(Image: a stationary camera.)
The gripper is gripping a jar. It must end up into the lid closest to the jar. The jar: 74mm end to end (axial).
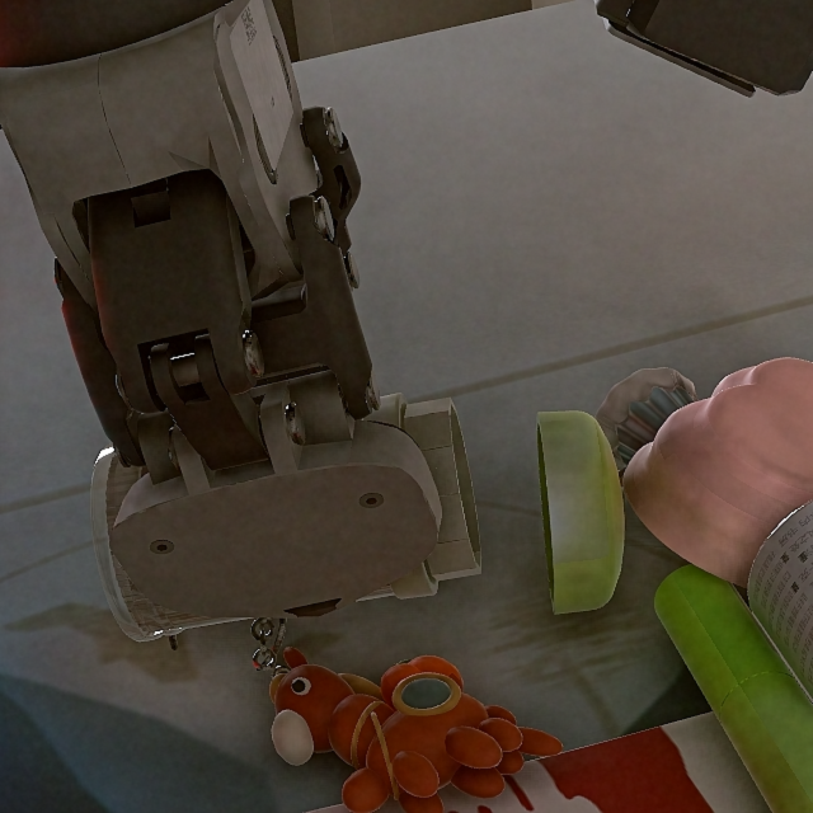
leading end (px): (465, 485)
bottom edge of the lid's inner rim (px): (553, 603)
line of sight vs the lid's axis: 87.8°
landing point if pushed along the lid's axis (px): (544, 479)

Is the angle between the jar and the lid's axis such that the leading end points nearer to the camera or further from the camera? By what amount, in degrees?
nearer, 4.0°

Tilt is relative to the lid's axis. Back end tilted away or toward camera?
away

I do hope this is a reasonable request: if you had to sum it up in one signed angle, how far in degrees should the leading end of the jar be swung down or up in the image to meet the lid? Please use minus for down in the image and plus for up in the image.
-5.0°

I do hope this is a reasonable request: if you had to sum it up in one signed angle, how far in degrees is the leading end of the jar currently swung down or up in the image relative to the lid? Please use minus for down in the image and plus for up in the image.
+5.0°

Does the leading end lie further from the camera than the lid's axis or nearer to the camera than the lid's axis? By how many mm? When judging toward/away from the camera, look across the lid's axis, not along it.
Unclear from this view: probably between 18.0 mm nearer and 11.0 mm further. I'd look again from closer, or from another side.
